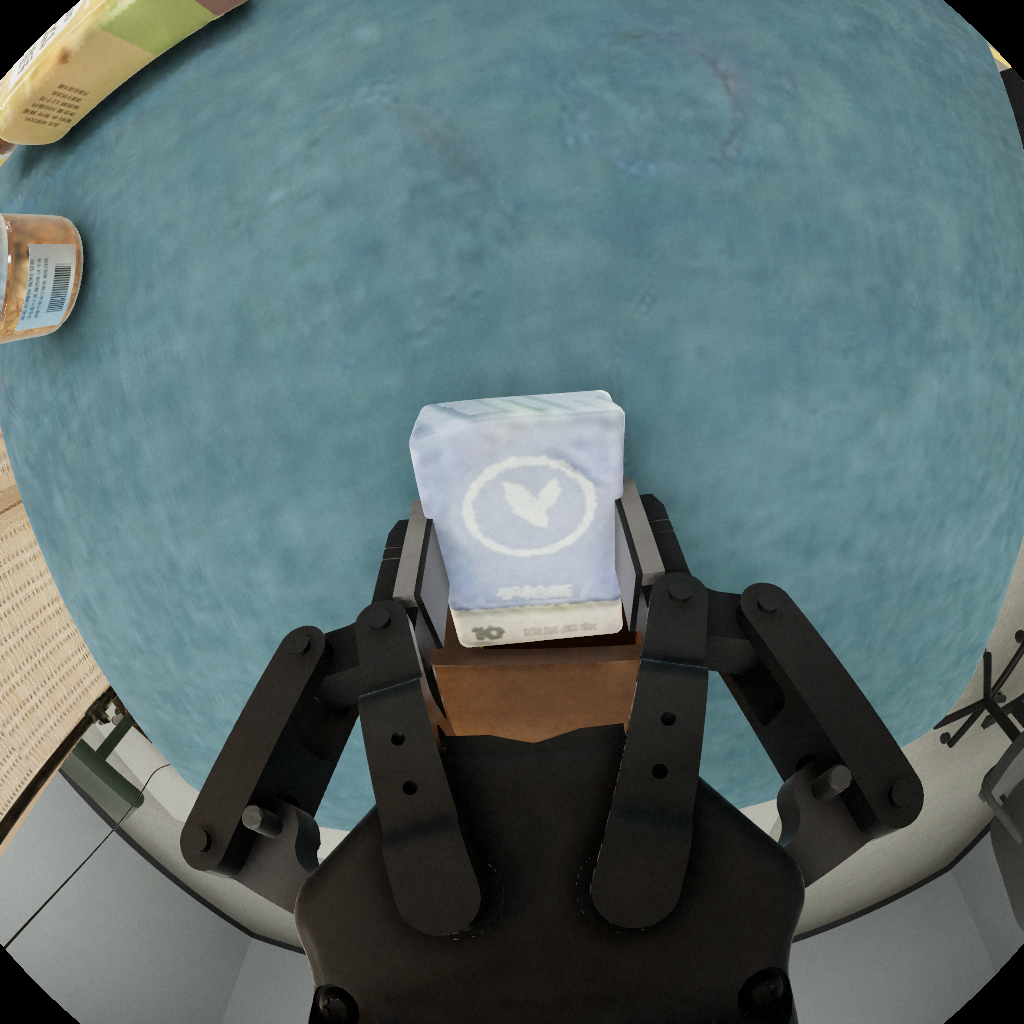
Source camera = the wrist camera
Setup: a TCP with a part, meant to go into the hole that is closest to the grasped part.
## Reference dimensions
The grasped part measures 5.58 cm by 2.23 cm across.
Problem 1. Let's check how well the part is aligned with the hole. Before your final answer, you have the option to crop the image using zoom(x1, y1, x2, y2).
zoom(370, 320, 770, 720)
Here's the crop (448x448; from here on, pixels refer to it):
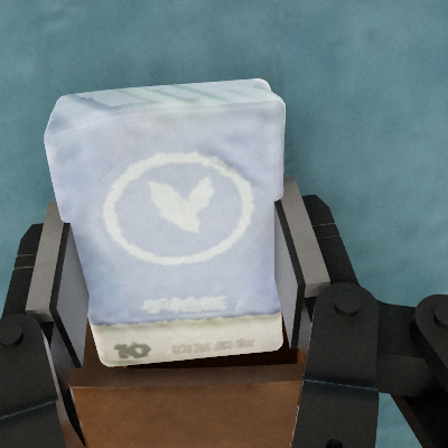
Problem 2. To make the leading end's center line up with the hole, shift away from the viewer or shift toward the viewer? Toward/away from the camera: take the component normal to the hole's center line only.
away
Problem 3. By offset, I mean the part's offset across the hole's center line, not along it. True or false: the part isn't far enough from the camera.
True
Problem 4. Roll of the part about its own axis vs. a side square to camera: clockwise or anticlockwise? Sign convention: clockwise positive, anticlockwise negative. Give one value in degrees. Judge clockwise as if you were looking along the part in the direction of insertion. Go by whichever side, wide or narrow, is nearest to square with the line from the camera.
2
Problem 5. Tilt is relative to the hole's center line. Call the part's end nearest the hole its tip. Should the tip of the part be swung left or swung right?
It should be swung left.
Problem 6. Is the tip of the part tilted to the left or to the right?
The tip is tilted to the right.
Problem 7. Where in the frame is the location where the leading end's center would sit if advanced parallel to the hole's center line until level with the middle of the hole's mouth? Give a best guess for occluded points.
(188, 348)
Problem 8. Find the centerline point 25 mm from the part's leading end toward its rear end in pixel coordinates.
(180, 273)
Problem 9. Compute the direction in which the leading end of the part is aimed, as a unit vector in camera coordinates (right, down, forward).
[0.12, 0.85, 0.51]
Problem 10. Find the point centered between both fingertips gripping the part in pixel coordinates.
(175, 227)
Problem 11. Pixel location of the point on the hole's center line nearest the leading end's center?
(212, 330)
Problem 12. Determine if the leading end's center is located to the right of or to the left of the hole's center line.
left
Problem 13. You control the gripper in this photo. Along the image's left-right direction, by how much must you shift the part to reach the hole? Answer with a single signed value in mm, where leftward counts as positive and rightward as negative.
-8 mm
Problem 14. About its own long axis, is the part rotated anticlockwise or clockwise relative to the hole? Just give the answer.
anticlockwise
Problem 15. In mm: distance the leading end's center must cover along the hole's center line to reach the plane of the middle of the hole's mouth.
4 mm
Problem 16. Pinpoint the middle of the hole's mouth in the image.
(213, 340)
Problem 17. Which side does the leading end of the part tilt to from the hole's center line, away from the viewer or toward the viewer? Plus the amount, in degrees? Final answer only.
away, 9°
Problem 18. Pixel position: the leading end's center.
(188, 338)
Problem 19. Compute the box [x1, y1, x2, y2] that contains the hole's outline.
[119, 313, 312, 368]
